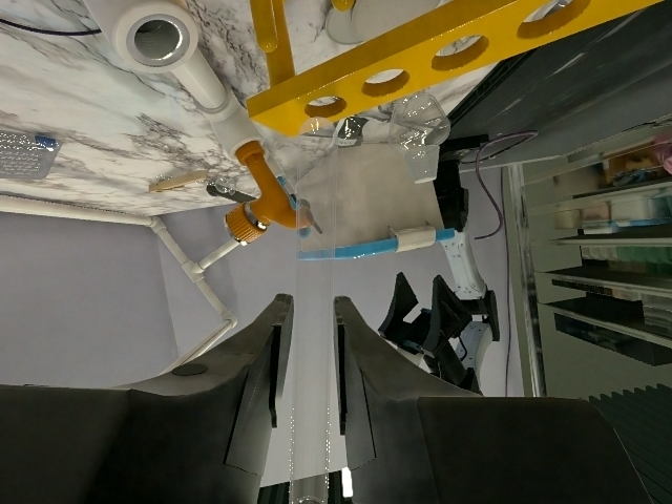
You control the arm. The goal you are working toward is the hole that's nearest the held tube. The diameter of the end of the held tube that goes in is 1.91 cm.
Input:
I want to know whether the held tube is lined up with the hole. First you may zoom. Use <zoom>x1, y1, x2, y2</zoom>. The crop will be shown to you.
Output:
<zoom>200, 60, 400, 260</zoom>
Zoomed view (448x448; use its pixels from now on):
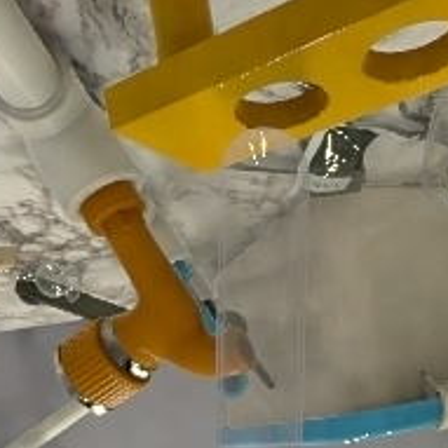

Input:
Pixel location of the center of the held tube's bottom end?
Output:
(266, 131)

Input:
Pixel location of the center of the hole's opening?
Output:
(281, 107)

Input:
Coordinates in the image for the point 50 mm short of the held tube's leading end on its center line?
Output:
(260, 359)

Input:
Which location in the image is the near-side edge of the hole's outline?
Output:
(278, 83)

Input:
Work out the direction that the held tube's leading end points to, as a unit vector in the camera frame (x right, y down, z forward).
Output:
[0.03, -1.00, -0.03]

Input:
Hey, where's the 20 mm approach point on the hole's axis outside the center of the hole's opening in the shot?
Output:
(295, 194)

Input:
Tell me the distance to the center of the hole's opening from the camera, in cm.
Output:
16.6 cm

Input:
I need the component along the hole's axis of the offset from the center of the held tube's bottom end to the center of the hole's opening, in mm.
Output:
8 mm

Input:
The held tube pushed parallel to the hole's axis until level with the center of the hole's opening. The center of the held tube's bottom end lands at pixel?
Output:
(260, 96)

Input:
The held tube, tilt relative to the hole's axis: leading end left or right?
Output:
right

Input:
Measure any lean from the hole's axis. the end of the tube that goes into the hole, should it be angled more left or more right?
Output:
left

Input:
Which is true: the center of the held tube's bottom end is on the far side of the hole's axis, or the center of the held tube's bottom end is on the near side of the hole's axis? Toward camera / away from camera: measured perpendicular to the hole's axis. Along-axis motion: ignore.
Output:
near side

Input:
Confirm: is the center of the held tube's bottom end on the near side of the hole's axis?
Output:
yes
